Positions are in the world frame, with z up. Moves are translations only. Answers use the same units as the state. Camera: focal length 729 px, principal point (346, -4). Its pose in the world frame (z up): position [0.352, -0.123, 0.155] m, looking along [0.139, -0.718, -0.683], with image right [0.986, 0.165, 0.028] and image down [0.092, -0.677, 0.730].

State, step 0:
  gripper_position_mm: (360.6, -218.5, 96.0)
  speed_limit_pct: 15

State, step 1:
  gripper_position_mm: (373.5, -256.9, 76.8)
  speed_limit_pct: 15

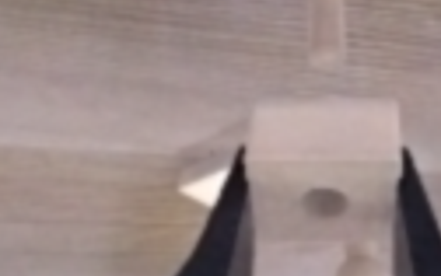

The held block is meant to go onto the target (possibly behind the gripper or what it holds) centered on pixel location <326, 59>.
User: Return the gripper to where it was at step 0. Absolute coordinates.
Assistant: (360.6, -218.5, 96.0)
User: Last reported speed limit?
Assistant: 15%
